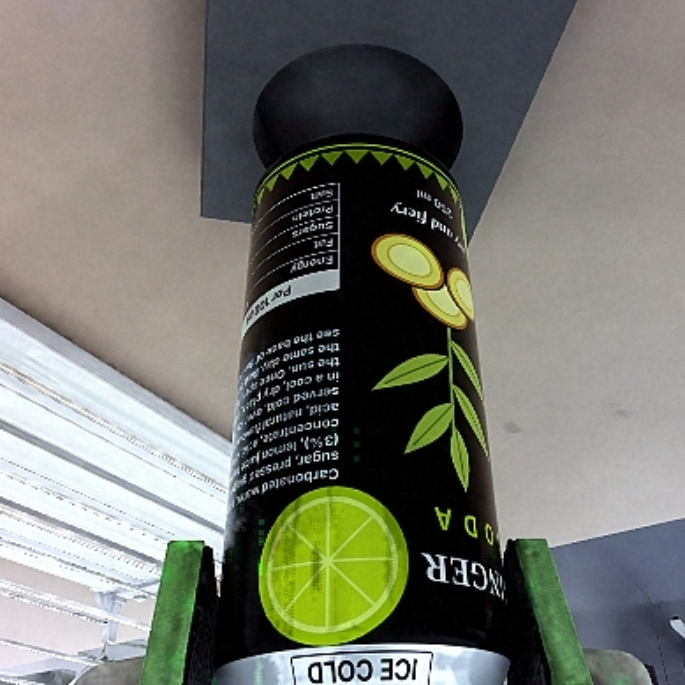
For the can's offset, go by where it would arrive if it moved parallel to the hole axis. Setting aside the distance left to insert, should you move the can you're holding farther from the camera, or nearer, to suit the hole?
Nearer
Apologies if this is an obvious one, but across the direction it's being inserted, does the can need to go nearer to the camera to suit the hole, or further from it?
nearer
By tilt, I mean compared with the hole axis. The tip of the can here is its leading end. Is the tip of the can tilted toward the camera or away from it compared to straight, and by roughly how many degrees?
Toward the camera, 3°
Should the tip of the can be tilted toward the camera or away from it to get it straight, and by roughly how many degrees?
Away from the camera, 3°
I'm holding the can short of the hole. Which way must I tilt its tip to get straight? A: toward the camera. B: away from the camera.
B
